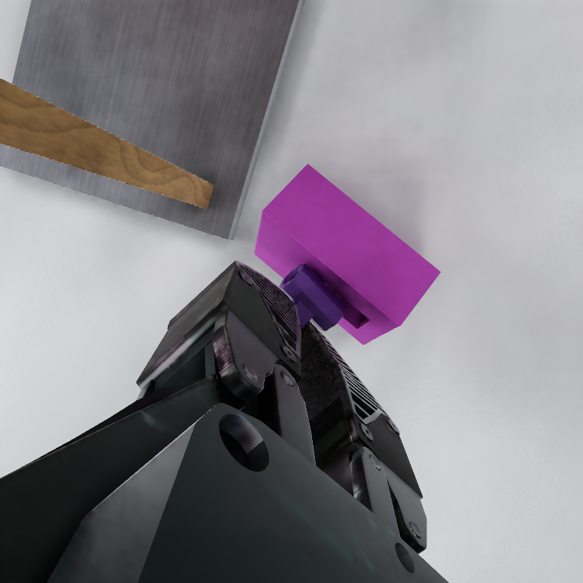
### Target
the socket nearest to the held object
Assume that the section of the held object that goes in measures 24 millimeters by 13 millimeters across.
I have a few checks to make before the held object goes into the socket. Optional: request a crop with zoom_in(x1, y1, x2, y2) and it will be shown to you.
zoom_in(260, 210, 410, 360)
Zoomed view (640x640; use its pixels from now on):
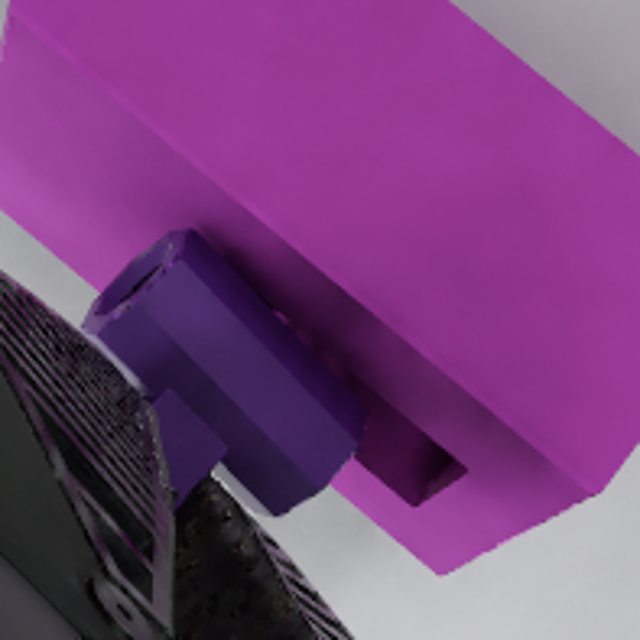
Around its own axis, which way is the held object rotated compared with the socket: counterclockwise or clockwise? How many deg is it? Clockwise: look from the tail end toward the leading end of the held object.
Clockwise, 18°
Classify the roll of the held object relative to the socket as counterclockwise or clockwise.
Clockwise
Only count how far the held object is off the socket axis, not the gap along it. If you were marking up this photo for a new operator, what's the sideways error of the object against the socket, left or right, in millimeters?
Left, 7.7 mm
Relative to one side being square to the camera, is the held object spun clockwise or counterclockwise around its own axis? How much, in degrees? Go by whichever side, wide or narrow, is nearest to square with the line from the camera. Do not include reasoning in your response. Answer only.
Clockwise, 16°
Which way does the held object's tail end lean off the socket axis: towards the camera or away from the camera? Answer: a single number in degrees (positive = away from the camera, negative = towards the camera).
5
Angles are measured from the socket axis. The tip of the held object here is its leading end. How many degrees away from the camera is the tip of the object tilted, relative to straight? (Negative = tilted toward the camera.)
-5°
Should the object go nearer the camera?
No
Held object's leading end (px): [271, 321]
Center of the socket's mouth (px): [322, 391]
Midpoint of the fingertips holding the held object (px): [112, 481]
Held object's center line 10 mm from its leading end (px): [198, 402]
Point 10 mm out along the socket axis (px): [257, 470]
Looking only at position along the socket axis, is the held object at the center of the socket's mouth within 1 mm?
Yes
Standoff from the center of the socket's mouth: 0.8 mm
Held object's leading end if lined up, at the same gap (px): [317, 397]
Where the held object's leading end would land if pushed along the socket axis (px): [276, 315]
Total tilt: 6°
